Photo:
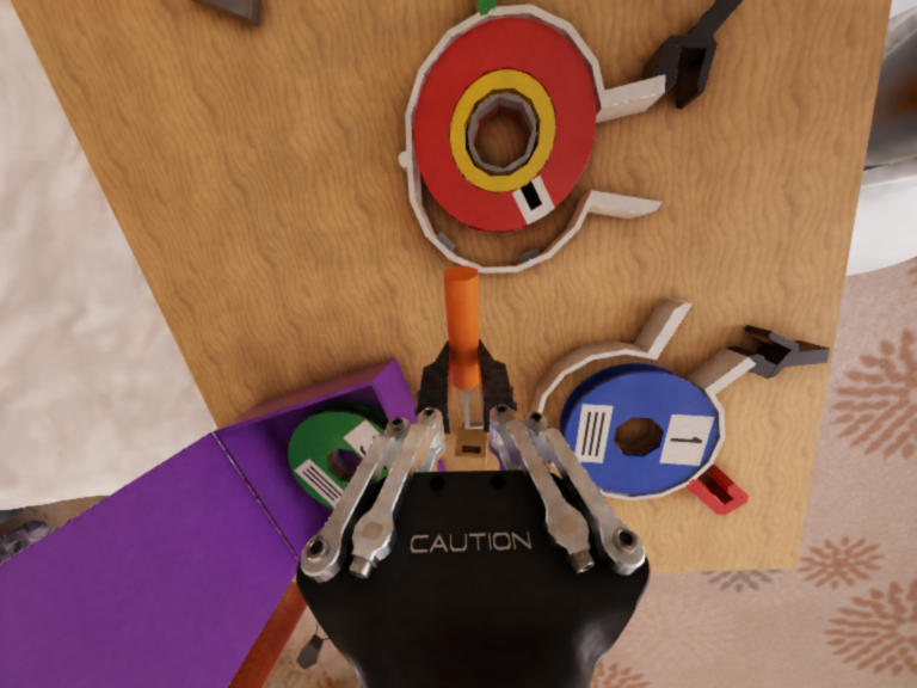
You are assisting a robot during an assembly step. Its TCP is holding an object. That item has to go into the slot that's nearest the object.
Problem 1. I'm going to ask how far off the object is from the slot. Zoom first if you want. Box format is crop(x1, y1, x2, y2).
crop(390, 360, 510, 480)
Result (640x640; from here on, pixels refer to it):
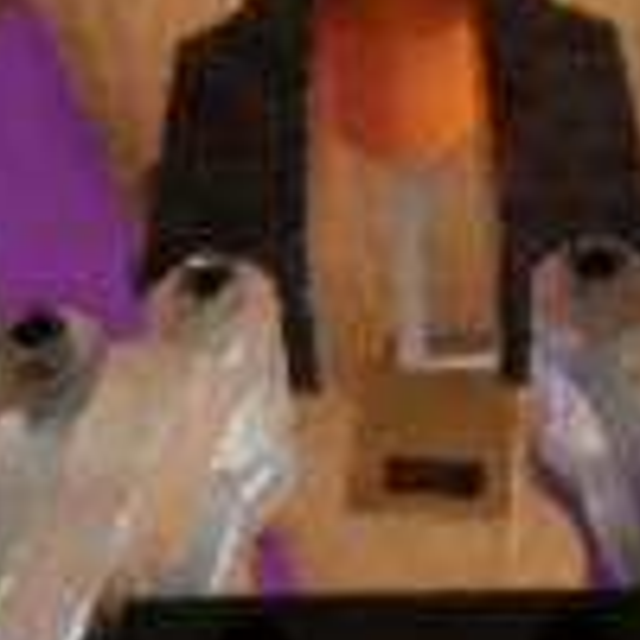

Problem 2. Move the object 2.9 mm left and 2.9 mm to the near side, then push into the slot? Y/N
No. Tilt the object's rear end 2° to the far side, pivoting on its leading end. Turn it 8° clockwise, as seen from its rear end. Then make that move, and guide it straight in.

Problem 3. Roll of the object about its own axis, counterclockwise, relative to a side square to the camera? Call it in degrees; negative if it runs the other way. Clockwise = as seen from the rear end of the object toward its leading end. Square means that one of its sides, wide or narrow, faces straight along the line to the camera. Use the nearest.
3
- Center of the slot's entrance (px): (432, 477)
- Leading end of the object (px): (446, 354)
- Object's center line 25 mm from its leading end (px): (444, 241)
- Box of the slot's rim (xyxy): [379, 456, 484, 499]
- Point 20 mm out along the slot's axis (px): (428, 396)
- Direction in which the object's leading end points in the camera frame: [0.05, 0.79, 0.62]
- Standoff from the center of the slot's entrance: 25.7 mm
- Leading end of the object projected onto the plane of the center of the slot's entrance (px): (451, 460)
